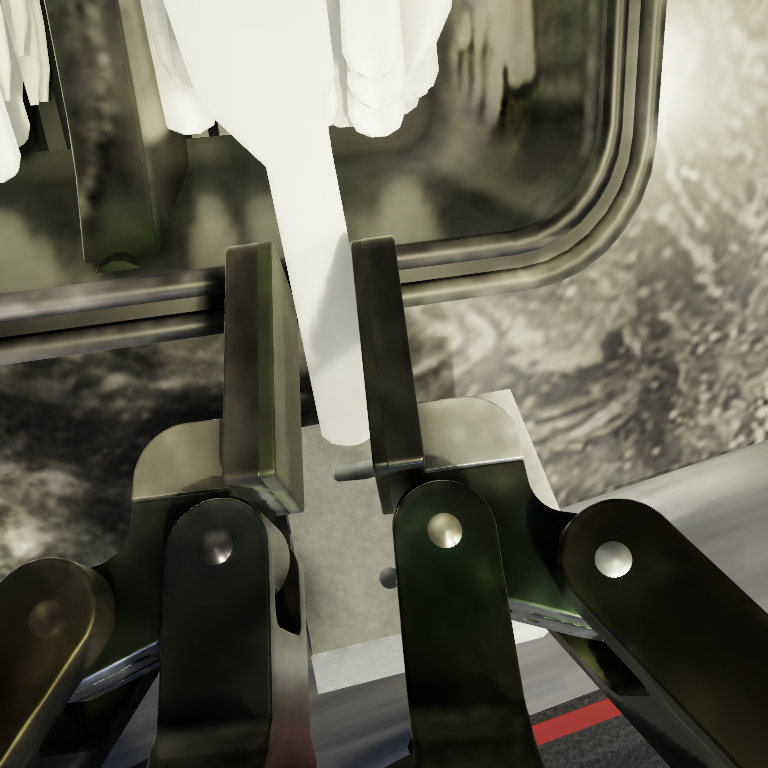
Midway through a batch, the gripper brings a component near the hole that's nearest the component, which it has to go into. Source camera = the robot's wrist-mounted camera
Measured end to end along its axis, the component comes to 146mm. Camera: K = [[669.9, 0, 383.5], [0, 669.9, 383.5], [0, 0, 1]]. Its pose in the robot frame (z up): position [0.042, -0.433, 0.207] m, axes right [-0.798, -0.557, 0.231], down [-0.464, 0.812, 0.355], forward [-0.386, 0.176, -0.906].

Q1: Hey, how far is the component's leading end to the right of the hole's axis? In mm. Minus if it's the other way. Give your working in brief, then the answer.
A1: Leading end at (356, 441), hole at (363, 470)
Gap along the axis ≈ 19.0 mm
Pushed straight in, it lands at (355, 480)
Its miss has a component of 7.1 px to the left
Scale that way ≈ 4.2 px/mm
Offset = 7.1 / 4.2 = 1.7 mm
Answer: -1.7

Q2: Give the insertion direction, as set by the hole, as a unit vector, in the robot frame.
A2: [-0.54, 0.62, -0.57]

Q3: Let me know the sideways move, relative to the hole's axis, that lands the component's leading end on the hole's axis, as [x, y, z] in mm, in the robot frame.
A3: [-1.0, -2.5, -1.8]

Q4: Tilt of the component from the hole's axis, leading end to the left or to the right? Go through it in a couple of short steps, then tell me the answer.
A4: Leading end at (356, 441)
50 mm back along its center line: (313, 265)
If it were straight, that would be at (361, 282)
The difference has a component of 49.4 px to the left
At about 6.53 px/mm, that's 49.4 / 6.53 = 7.6 mm
Its tail end leans asin(7.6 / 50) = 9° that way, so its leading end points to the right
Answer: right

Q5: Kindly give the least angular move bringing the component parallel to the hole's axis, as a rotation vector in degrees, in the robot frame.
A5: [-2, -7, -6]

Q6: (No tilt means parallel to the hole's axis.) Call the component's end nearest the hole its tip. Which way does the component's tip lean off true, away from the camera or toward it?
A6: Toward

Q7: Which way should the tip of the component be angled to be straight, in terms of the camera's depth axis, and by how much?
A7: Away from the camera, 4°

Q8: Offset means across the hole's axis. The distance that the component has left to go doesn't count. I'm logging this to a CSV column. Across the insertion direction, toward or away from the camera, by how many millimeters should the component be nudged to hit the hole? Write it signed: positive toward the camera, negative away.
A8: -2.8

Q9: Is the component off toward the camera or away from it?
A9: toward

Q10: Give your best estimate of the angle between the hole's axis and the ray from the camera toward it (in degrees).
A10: 26°

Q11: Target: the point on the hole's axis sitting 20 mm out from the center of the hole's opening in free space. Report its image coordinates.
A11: (365, 428)

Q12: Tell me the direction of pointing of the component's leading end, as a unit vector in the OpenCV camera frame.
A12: [0.10, 0.62, 0.78]

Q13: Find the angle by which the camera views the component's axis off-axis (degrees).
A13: 34°

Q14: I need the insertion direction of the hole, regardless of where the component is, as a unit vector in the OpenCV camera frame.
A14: [-0.05, 0.56, 0.83]

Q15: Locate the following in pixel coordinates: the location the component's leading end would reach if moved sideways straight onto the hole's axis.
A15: (365, 431)

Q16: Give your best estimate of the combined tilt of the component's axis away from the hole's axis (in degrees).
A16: 10°
